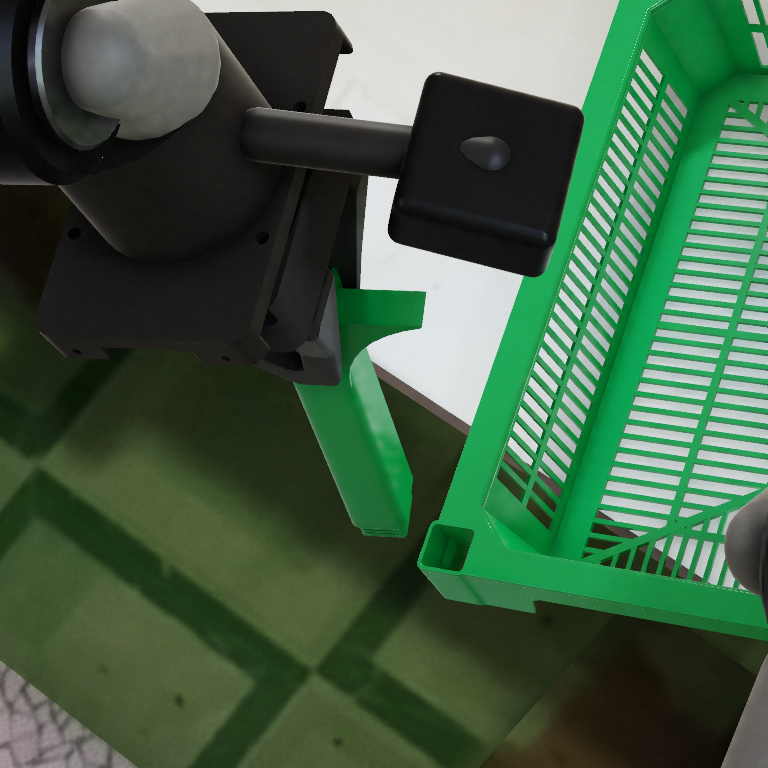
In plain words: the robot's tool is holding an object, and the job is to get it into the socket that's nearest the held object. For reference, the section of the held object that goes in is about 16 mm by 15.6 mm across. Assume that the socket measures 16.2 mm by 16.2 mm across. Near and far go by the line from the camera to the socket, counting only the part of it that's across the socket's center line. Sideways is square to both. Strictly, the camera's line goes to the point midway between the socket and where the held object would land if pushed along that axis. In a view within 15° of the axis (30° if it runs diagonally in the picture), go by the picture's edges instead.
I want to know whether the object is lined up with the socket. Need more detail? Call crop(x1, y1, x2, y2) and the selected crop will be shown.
crop(260, 400, 480, 620)
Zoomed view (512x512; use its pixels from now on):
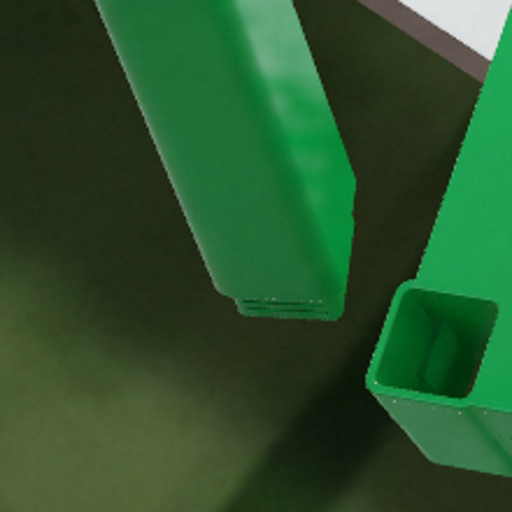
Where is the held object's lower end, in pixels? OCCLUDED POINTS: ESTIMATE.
(295, 269)
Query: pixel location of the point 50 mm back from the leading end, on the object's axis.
(240, 126)
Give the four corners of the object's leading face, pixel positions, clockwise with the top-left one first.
(250, 217), (354, 222), (342, 321), (237, 316)
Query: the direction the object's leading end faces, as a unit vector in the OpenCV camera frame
[0.16, 0.44, 0.89]
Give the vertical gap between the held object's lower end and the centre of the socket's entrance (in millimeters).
29.2 mm
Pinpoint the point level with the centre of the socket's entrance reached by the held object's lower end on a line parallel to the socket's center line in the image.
(365, 353)
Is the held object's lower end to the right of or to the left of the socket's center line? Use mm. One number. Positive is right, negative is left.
-9.2
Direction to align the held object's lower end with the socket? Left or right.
Right
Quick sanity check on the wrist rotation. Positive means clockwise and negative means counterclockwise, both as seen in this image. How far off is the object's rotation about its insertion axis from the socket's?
-12°
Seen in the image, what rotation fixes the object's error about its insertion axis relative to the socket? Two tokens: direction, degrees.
clockwise 12
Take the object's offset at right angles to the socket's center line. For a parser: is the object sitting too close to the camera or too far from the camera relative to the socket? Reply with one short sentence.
It is too far from the camera.
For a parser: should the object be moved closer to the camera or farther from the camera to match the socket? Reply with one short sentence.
It should be moved closer to the camera.
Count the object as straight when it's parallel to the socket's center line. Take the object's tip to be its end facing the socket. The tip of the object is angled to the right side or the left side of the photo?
It is angled to the left side.
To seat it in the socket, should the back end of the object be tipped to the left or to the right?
left
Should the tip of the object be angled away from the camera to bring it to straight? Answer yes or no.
no
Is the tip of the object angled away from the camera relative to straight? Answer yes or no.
yes
